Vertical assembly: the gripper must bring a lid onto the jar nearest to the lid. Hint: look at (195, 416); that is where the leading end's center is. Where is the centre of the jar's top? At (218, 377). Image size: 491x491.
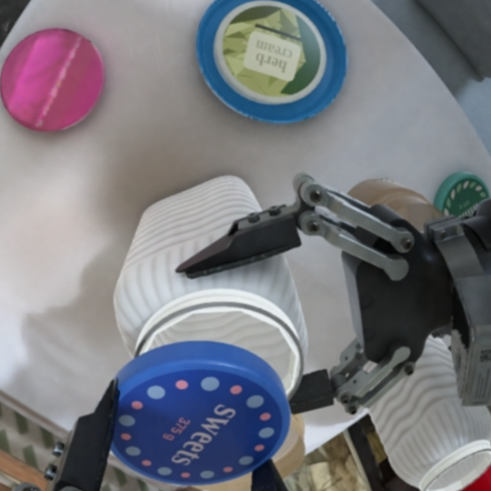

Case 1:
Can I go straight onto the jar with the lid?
No. Tilt the lid's rear end 2 deg to the left and 3 deg away from the viewer, pivoting on its leading end. Shift the lid 11.5 mm to the right and 10.5 mm toward the viewer. Then guide it straight on.

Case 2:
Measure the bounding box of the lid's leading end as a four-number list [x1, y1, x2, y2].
[104, 340, 285, 468]

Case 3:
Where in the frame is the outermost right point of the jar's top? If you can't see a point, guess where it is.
(303, 373)

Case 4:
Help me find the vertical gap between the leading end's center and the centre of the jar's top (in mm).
15.6 mm

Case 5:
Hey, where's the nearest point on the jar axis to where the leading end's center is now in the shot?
(220, 400)

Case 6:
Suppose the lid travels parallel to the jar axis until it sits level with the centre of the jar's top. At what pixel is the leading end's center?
(196, 393)

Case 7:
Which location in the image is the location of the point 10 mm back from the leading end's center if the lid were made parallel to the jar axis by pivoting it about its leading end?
(195, 432)
